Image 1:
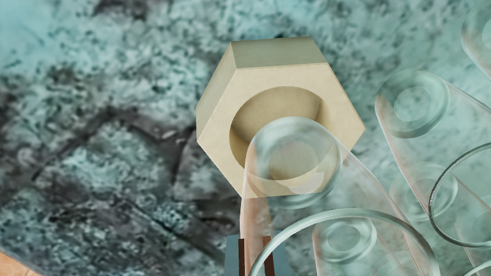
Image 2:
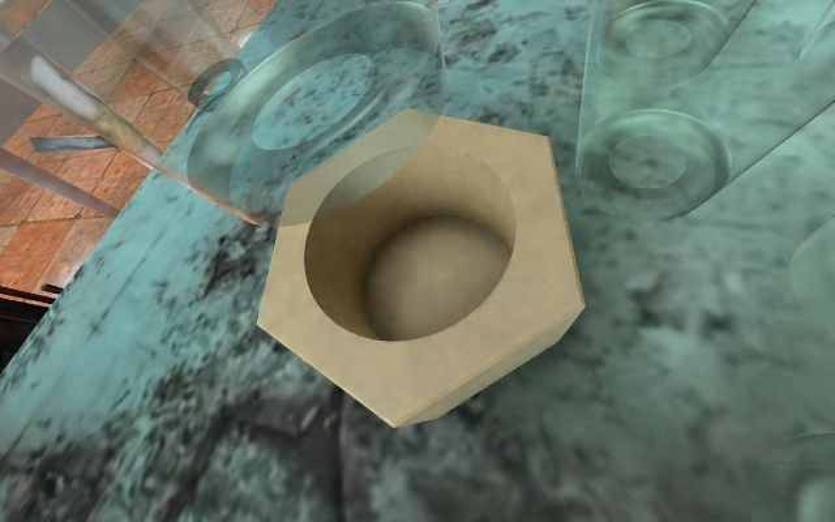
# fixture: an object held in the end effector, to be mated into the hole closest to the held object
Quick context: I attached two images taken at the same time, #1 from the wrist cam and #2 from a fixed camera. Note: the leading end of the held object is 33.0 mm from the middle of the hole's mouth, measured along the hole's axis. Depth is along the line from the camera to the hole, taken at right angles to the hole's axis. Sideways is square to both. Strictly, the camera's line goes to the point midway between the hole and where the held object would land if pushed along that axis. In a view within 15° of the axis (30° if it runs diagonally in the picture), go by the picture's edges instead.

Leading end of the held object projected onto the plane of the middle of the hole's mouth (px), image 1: (281, 127)
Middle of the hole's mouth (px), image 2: (401, 229)
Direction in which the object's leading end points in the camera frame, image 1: [-0.07, -0.36, 0.93]
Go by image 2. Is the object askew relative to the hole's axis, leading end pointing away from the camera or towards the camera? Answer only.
Towards
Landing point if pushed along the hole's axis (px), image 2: (391, 219)
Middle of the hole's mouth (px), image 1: (282, 135)
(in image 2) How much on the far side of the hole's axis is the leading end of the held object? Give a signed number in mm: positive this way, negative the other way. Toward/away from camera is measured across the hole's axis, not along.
4.8
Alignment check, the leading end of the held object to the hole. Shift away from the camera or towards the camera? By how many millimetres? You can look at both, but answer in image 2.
4.8 mm towards
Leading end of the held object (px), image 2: (329, 126)
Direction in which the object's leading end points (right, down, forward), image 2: [0.35, 0.49, 0.80]
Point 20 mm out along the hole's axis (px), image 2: (372, 184)
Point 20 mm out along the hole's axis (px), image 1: (288, 154)
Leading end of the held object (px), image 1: (291, 159)
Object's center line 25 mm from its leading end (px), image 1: (300, 181)
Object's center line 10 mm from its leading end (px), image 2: (293, 73)
